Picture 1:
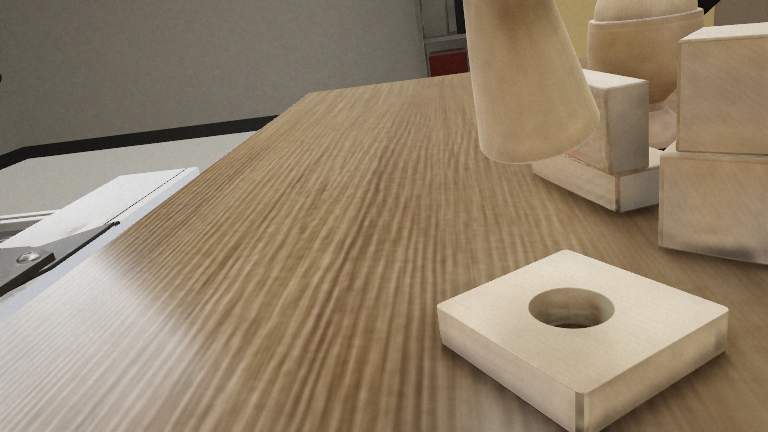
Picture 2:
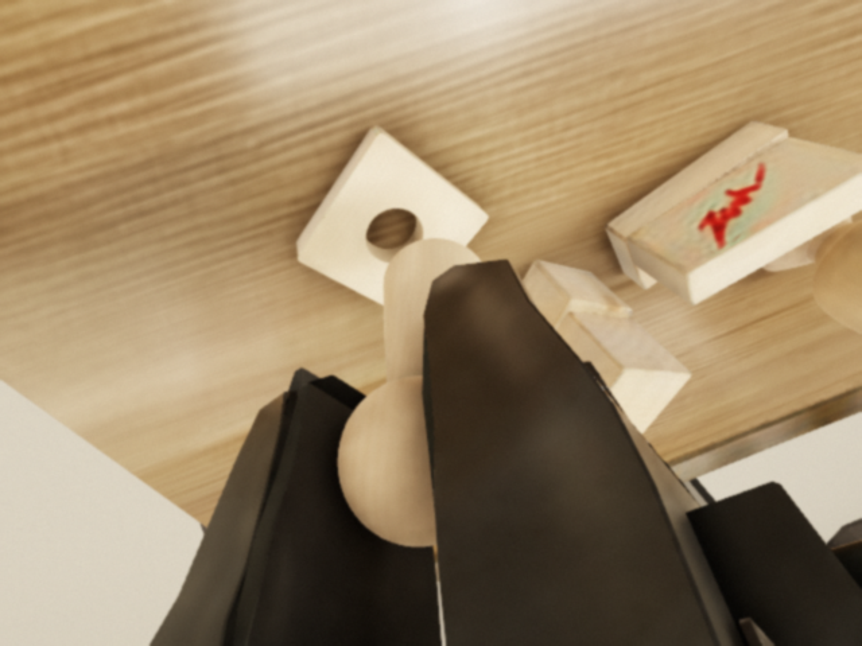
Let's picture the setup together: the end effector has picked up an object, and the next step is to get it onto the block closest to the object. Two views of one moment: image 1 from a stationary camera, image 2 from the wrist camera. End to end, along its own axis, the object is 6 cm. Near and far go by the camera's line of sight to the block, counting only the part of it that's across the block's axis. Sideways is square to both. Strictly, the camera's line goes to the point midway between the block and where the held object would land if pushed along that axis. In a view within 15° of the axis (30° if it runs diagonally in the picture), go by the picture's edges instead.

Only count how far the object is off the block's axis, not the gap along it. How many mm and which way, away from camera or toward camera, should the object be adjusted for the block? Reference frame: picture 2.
5 mm away from the camera.
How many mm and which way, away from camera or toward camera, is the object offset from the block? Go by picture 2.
5 mm toward the camera.
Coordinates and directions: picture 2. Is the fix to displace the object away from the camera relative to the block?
Yes
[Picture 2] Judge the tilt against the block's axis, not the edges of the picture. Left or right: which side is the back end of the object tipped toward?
Left
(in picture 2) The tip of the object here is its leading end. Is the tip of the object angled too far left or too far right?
Too far right
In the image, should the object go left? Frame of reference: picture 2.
Yes
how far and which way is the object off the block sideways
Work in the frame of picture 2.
4 mm right
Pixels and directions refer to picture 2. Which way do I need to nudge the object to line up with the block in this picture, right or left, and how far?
Left, 4 mm
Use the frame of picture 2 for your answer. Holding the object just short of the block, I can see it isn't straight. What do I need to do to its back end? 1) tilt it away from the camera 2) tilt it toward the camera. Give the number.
1
